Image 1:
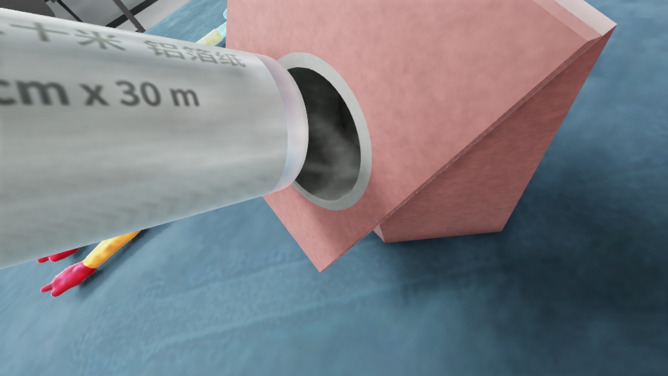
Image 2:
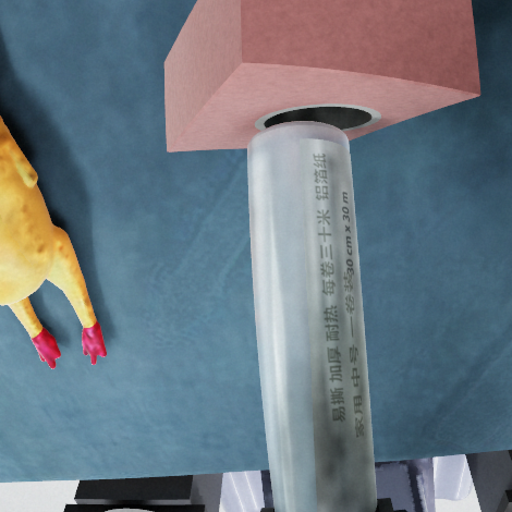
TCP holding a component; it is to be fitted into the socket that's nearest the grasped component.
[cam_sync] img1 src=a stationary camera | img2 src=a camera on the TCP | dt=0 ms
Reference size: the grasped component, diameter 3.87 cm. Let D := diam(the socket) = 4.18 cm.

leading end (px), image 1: [268, 127]
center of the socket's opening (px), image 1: [308, 140]
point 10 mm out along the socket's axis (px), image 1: [282, 150]
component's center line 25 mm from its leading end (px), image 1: [177, 132]
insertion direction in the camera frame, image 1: [0.69, -0.41, 0.60]
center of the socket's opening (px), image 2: [318, 120]
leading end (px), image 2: [297, 140]
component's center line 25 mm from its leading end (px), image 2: [301, 200]
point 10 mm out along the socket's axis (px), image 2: [319, 144]
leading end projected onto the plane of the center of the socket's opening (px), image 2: [296, 119]
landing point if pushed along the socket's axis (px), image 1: [291, 120]
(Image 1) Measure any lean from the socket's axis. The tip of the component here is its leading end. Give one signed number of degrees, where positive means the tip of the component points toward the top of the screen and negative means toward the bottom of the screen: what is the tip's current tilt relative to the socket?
-11
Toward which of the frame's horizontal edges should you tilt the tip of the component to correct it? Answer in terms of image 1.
Toward the top edge
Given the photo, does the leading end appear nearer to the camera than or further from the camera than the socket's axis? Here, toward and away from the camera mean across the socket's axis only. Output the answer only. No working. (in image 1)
further
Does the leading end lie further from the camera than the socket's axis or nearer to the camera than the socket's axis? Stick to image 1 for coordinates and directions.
further
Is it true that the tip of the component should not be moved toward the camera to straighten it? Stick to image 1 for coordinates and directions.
No
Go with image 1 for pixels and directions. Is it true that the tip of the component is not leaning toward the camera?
Yes
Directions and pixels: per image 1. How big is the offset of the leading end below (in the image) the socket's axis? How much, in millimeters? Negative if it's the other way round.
-7.6
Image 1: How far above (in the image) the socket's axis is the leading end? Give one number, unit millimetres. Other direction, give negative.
+7.6
